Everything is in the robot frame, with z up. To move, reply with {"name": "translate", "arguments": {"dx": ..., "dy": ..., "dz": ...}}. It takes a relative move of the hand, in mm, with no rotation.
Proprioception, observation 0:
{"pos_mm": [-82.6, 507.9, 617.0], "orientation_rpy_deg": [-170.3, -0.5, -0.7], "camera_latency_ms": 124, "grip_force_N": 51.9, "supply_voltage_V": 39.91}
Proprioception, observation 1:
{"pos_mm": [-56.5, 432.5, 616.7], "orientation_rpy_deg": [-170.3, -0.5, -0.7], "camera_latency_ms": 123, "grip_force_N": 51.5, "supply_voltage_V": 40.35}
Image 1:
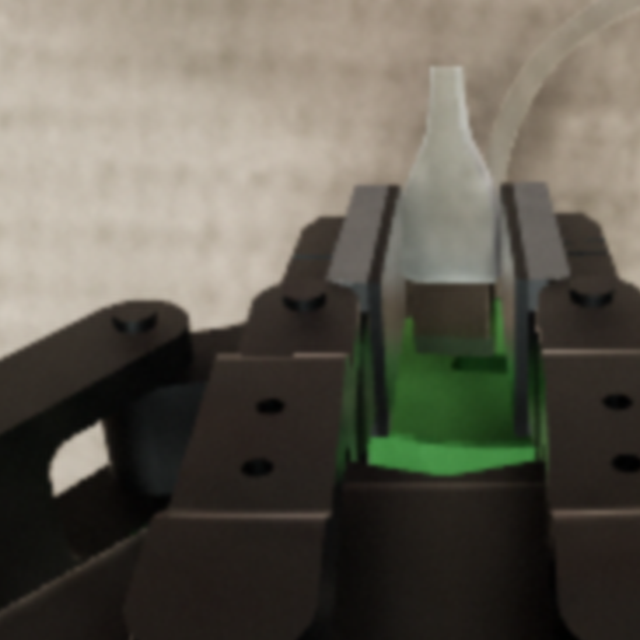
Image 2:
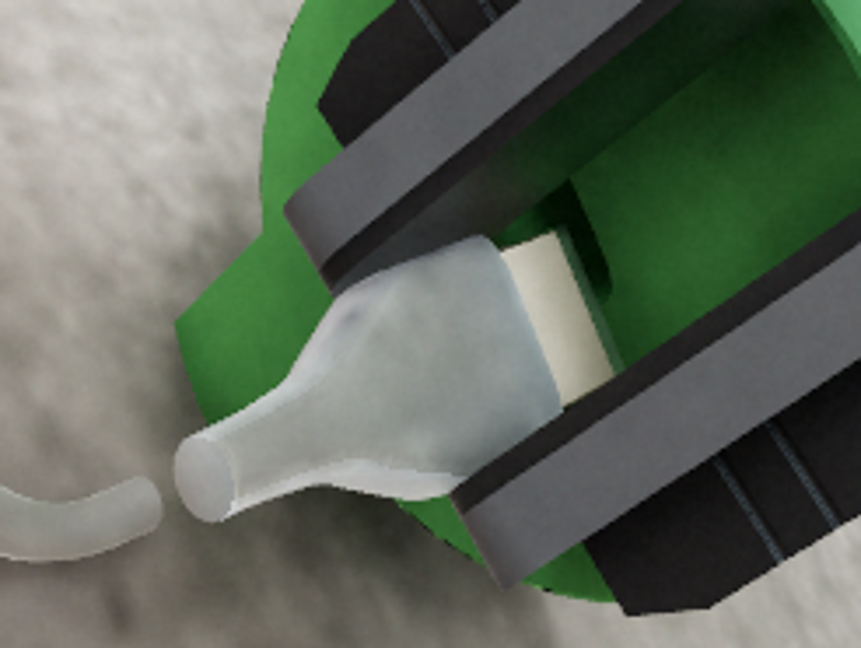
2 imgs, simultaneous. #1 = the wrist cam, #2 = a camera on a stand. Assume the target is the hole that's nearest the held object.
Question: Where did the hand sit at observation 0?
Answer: [-82.6, 507.9, 617.0]

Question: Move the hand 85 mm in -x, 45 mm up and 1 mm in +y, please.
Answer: {"name": "translate", "arguments": {"dx": -85.0, "dy": 1.0, "dz": 45.0}}
